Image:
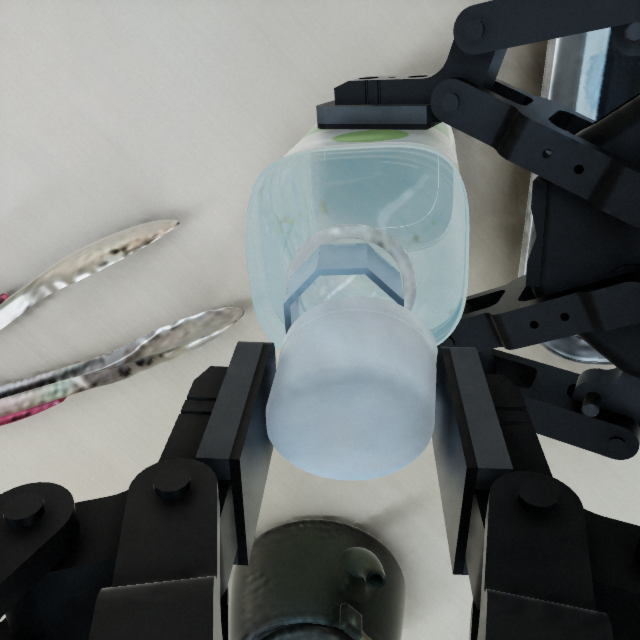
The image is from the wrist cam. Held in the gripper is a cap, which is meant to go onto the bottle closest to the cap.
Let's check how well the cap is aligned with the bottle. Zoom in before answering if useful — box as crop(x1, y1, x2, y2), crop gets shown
crop(210, 150, 520, 460)
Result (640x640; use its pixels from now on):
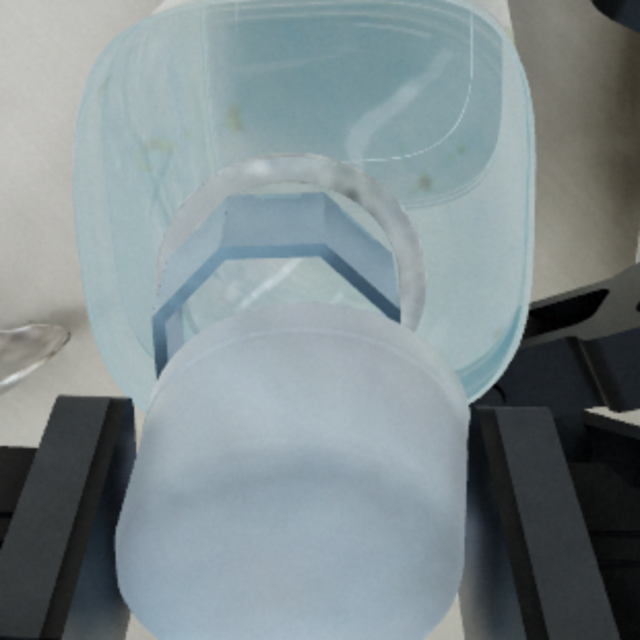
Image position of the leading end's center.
[307, 427]
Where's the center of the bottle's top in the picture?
[278, 360]
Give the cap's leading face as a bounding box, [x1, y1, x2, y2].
[148, 300, 470, 536]
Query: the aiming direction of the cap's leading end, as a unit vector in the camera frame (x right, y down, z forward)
[0.06, -0.64, 0.77]
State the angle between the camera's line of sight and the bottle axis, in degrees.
25°
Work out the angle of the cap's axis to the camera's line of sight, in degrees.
43°
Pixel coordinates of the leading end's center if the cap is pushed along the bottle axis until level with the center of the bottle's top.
[307, 392]
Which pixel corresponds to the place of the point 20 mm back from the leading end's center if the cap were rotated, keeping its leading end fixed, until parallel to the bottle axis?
[307, 534]
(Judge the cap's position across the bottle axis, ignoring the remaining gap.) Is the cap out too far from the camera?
Yes
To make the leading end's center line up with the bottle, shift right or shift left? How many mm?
left, 3.1 mm
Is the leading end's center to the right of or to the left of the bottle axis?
right
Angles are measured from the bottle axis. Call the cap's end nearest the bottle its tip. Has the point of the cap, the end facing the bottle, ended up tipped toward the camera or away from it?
Toward the camera
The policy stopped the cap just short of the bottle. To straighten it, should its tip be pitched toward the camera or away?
Its tip should be pitched away from the camera.
